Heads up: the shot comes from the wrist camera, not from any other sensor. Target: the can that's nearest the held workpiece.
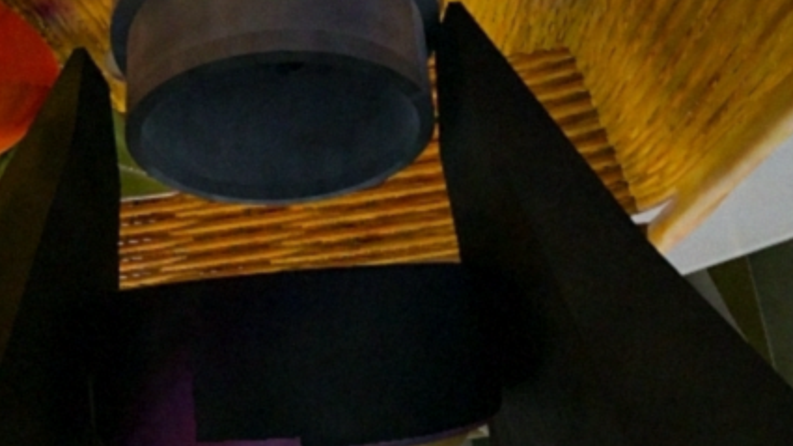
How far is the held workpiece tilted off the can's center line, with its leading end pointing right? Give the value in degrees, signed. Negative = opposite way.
-2

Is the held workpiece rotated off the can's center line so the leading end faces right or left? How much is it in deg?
left, 2°

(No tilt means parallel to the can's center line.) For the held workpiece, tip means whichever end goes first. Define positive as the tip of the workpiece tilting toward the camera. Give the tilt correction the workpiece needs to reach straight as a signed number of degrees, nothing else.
-13

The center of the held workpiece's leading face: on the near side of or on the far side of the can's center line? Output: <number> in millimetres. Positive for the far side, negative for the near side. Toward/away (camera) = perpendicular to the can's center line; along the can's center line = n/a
3.6

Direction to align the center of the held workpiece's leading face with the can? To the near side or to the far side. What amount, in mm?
near side, 3.6 mm

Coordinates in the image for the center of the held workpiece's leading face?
(284, 285)

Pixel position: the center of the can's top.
(279, 144)

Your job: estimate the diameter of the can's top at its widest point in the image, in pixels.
314 px

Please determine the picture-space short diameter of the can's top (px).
154 px

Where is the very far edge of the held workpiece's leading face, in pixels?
(284, 294)

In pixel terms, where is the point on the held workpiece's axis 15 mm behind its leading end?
(294, 405)

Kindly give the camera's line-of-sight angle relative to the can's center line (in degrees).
62°

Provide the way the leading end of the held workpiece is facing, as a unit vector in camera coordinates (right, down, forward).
[-0.08, -0.99, 0.10]

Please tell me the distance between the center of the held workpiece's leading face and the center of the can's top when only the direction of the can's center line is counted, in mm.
18.2 mm

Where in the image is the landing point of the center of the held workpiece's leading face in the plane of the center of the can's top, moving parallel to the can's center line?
(278, 157)

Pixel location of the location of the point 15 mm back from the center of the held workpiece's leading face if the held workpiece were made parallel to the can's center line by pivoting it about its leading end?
(290, 405)

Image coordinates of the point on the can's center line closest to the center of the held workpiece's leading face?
(286, 277)
